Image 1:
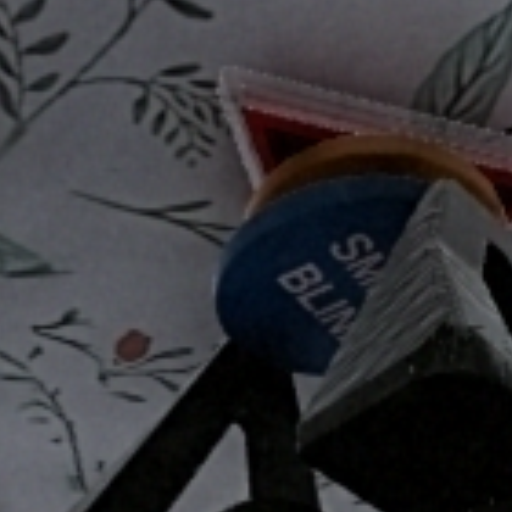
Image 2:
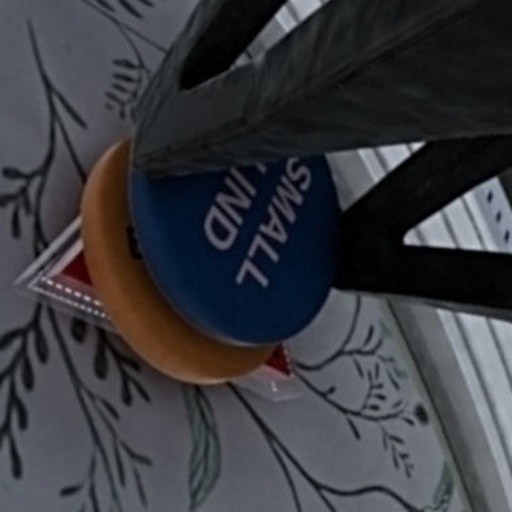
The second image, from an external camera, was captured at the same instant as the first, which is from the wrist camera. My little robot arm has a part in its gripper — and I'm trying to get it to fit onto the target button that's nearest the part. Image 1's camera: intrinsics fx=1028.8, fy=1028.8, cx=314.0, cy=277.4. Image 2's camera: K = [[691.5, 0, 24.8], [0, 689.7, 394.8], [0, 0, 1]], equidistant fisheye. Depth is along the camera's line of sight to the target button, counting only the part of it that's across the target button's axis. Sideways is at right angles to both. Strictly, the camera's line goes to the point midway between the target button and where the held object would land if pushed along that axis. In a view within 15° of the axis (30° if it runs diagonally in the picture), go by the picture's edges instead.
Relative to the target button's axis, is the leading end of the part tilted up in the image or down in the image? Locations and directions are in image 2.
up
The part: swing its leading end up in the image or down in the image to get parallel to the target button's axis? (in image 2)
down
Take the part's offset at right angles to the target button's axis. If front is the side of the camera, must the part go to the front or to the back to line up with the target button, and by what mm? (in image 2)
To the front, 3.5 mm.
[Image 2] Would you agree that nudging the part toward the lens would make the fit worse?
No
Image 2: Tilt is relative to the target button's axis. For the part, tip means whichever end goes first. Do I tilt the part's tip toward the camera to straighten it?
Yes.
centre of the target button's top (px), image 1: (374, 260)
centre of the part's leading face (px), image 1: (353, 272)
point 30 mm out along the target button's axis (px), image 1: (377, 386)
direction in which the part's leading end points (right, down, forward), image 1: [-0.12, -0.77, 0.63]
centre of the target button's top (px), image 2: (207, 246)
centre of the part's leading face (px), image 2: (236, 208)
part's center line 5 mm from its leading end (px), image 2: (257, 204)
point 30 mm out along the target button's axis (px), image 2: (340, 190)
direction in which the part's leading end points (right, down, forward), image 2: [-0.47, -0.05, 0.88]
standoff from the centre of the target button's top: 7.2 mm
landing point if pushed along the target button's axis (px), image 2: (208, 221)
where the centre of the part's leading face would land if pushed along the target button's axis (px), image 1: (353, 244)
